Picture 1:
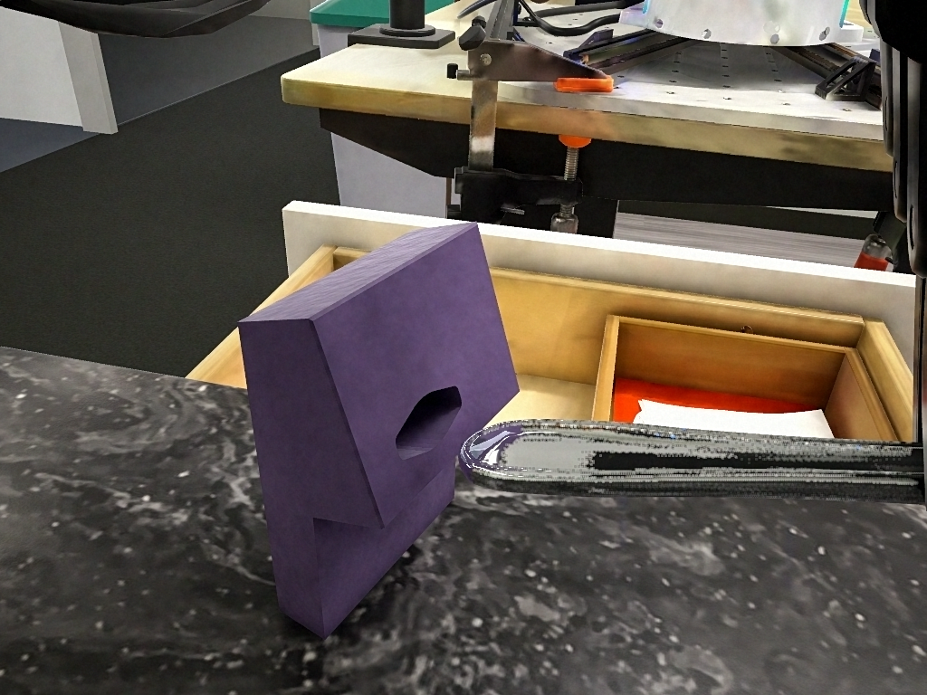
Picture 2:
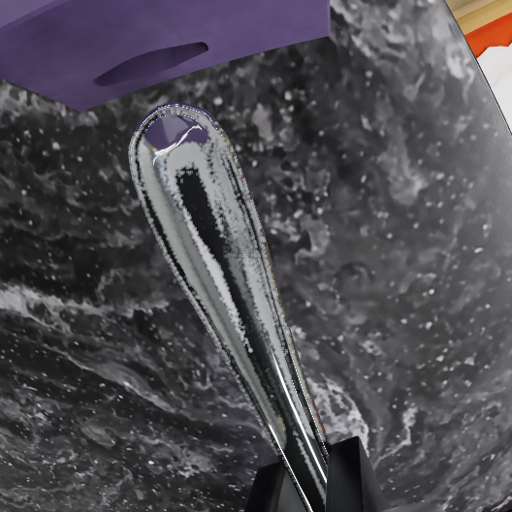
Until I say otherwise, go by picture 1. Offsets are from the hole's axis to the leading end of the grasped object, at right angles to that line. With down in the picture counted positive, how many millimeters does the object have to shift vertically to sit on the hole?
-5.3 mm

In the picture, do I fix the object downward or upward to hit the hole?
Fix it upward in the picture.

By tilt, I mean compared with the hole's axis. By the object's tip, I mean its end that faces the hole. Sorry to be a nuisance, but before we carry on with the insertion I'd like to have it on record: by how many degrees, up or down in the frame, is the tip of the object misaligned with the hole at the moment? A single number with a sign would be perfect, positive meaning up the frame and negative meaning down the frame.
-3°

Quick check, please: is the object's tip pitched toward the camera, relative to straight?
Yes

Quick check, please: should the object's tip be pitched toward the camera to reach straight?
No

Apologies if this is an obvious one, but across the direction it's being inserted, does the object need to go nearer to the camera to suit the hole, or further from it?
nearer

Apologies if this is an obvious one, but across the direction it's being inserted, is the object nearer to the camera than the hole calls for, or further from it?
further

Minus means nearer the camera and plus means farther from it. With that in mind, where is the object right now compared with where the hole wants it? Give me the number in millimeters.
+1.8 mm
